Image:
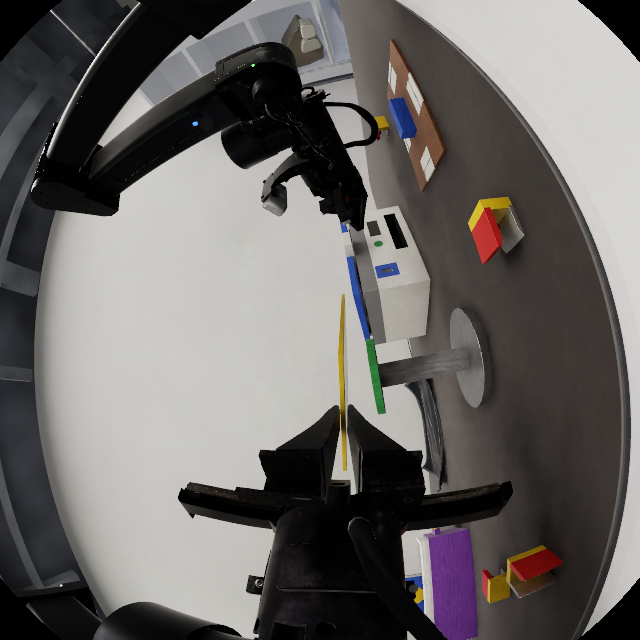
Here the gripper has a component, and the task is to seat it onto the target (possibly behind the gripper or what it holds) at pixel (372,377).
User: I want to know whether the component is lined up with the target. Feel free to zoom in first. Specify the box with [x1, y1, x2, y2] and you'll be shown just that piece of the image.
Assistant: [220, 270, 460, 510]
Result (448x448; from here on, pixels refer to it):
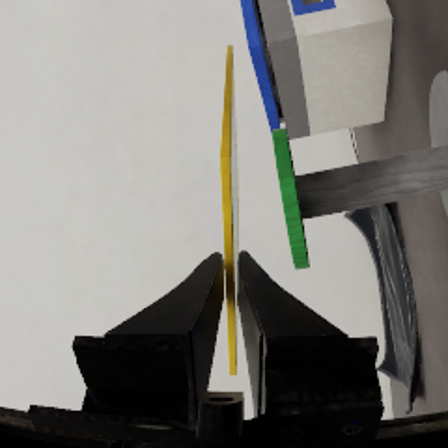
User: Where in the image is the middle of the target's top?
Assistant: (284, 199)
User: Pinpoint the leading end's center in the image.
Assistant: (235, 189)
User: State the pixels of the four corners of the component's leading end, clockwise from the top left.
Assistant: (232, 45), (238, 205), (236, 375), (229, 156)
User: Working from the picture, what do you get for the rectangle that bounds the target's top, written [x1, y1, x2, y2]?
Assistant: [272, 131, 296, 270]
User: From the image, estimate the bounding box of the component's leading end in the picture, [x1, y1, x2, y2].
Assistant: [229, 45, 238, 375]
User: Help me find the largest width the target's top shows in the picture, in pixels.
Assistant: 141 px
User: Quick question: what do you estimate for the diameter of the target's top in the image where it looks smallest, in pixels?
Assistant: 6 px
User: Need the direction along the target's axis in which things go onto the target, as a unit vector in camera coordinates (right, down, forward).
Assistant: [0.96, -0.19, -0.18]
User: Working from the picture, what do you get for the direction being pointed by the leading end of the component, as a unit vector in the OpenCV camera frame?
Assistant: [0.99, -0.04, -0.11]
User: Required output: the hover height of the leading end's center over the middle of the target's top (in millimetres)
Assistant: 21.5 mm
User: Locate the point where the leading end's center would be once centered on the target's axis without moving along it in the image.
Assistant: (243, 207)
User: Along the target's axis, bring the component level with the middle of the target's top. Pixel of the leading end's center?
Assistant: (280, 181)
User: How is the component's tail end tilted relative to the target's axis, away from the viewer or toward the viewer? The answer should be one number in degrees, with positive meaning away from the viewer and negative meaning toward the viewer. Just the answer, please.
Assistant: -6
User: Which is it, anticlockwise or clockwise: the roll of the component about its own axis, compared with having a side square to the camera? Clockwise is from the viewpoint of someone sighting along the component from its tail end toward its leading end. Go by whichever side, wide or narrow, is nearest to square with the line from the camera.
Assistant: Clockwise
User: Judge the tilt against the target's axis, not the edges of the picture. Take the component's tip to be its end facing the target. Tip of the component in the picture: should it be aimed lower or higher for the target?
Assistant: higher
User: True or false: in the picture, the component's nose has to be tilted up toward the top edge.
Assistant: True
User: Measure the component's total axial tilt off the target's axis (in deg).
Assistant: 10°
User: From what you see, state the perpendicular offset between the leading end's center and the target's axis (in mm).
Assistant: 19.6 mm
